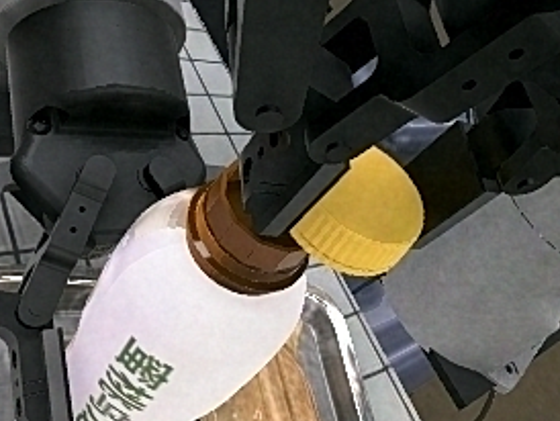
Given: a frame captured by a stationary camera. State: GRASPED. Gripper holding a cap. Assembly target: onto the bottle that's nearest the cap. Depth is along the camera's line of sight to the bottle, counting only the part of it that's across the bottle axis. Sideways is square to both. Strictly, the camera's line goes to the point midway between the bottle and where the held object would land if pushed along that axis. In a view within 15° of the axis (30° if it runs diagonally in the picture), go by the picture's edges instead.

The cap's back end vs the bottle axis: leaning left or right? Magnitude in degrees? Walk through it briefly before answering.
Lower end at (341, 215)
10 mm back along its center line: (358, 193)
If it were straight, that would be at (361, 194)
The difference has a component of 2.3 px left
At about 3.72 px/mm, that's 2.3 / 3.72 = 0.6 mm
Its back end leans asin(0.6 / 10) = 3° that way, so its lower end points right
So: Left, 3°
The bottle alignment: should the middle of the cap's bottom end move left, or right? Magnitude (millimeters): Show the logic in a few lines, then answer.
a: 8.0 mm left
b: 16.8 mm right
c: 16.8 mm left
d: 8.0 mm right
Lower end at (341, 215), bottle at (275, 201)
Gap along the axis ≈ 9.8 mm
Pushed straight on, it lands at (323, 235)
Its miss has a component of 58.4 px right
Scale that way ≈ 3.48 px/mm
Offset = 58.4 / 3.48 = 16.8 mm
So: c
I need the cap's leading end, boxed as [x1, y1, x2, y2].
[276, 161, 401, 276]
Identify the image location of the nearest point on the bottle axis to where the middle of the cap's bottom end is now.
(291, 180)
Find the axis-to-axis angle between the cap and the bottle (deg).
4°
